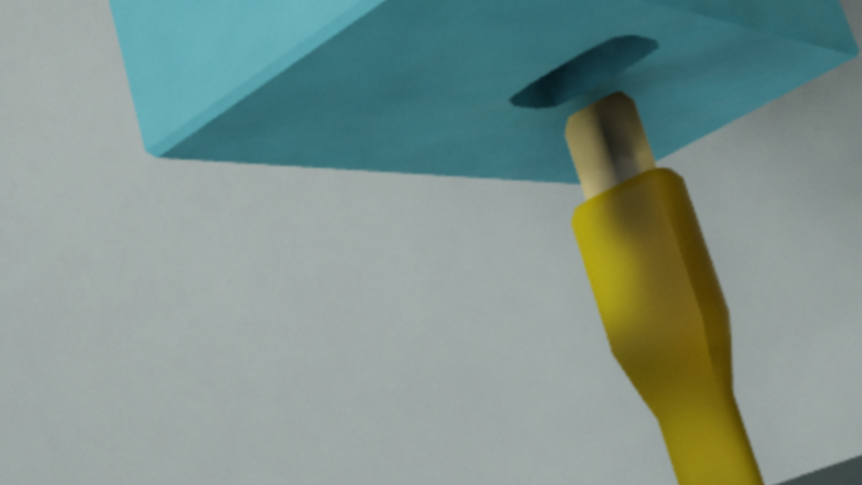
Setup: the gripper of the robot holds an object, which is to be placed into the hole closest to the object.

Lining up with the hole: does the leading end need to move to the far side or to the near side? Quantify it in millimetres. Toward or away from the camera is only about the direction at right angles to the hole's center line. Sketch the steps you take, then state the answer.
Leading end at (595, 106), hole at (583, 73)
Gap along the axis ≈ 1.2 mm
Pushed straight in, it lands at (590, 92)
Its miss has a component of 20.5 px to the far side
Scale that way ≈ 4.31 px/mm
Offset = 20.5 / 4.31 = 4.8 mm
Answer: 4.8 mm to the near side
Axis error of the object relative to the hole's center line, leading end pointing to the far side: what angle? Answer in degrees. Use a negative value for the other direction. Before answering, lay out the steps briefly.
If it were straight, the object would be seen about 72° from end-on
It's seen about 72° from end-on
Its rear end leans 72 - 72 = 0°
Answer: 0
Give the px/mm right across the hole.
13.6
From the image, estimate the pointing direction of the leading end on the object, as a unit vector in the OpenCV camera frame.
[-0.29, -0.91, 0.28]
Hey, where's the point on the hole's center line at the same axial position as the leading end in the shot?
(588, 87)
